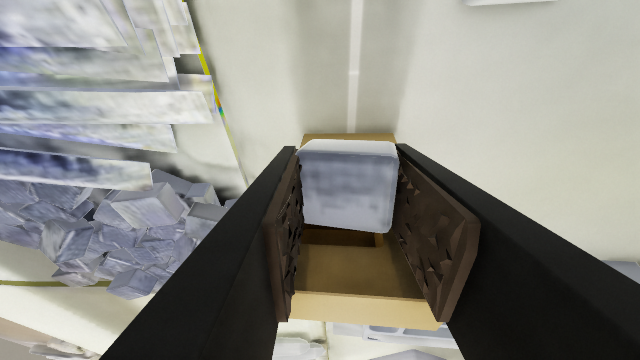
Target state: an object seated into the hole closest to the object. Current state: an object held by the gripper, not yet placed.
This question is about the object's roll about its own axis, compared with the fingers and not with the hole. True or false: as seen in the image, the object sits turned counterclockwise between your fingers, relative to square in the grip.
False

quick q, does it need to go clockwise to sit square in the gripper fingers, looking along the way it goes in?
no

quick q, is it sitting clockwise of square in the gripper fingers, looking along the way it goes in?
yes

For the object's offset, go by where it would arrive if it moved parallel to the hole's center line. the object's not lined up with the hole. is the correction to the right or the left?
to the left

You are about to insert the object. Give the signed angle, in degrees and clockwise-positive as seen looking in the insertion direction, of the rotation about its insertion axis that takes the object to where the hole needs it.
-9°

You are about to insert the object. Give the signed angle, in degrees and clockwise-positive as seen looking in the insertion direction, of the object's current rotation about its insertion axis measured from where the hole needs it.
+9°

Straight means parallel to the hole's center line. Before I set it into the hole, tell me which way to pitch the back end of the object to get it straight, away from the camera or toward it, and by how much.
Toward the camera by 15°
